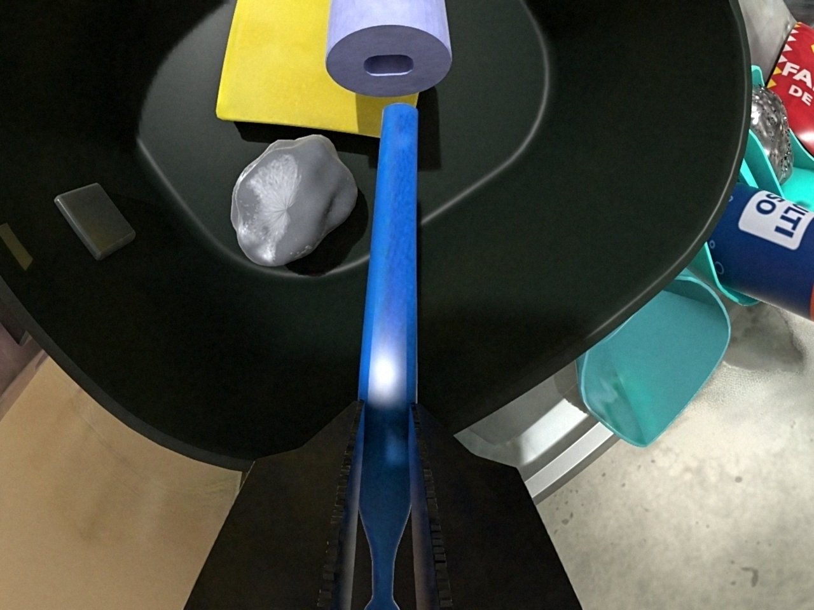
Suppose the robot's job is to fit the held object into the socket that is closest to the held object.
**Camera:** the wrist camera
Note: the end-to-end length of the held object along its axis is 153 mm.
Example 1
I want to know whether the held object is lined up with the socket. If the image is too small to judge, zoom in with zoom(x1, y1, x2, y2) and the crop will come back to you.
zoom(300, 10, 520, 230)
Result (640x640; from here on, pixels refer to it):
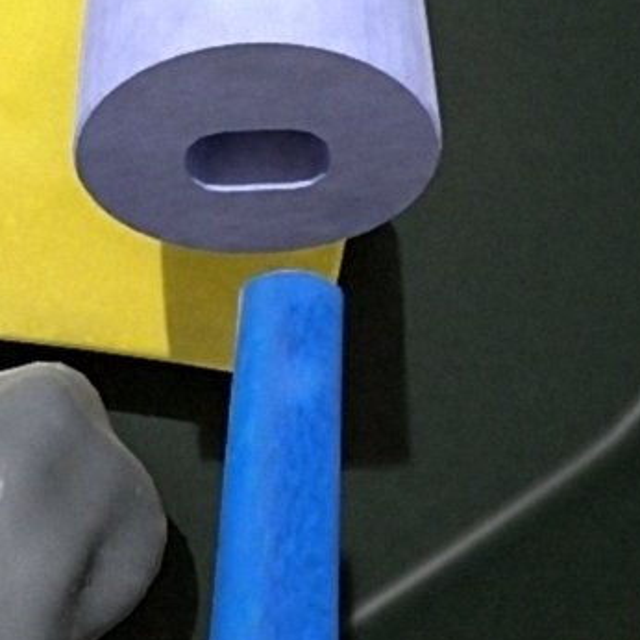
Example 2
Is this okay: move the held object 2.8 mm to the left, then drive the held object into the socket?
Not yet. Tilt the held object's tail end 4° to the right and 4° away from the viewer, pivoting on its leading end. Then make that move, and slide it straight in.
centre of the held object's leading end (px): x=292, y=281
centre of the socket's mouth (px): x=257, y=160
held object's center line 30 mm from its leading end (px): x=277, y=594
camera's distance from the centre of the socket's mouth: 10.9 cm
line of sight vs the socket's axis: 52°
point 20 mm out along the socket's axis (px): x=262, y=339
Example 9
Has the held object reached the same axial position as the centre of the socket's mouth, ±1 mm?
no
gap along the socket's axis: 13.8 mm
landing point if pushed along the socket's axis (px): x=287, y=162
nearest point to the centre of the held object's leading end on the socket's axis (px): x=260, y=279
